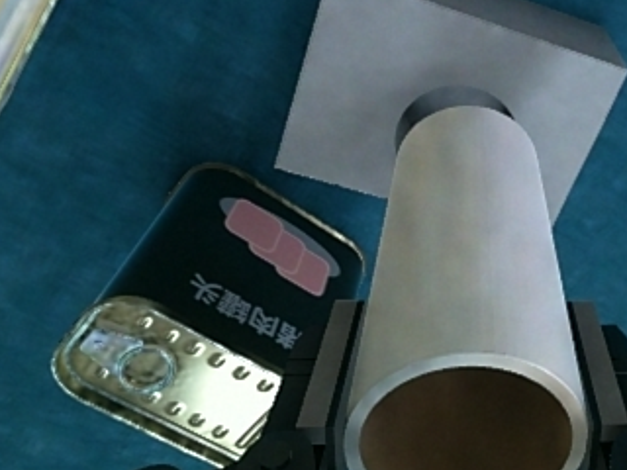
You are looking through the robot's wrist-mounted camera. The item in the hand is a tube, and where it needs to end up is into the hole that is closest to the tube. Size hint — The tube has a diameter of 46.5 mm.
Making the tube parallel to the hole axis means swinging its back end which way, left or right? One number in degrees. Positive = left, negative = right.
0
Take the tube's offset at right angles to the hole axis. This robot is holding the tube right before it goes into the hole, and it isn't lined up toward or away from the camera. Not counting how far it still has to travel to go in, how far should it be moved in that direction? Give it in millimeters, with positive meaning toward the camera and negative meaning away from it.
-9.4 mm
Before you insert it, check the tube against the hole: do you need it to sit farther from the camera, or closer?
Farther
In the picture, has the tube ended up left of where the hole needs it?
No
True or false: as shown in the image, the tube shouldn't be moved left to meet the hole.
False
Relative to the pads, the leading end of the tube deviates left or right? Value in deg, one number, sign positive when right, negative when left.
0
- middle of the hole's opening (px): (457, 142)
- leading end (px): (467, 170)
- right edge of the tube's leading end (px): (538, 170)
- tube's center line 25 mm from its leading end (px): (467, 216)
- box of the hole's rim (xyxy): [394, 85, 518, 194]
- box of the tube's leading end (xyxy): [395, 105, 537, 228]
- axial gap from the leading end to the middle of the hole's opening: 35.0 mm
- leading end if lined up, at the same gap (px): (455, 194)
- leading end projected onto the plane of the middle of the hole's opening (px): (467, 120)
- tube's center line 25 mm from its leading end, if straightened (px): (466, 216)
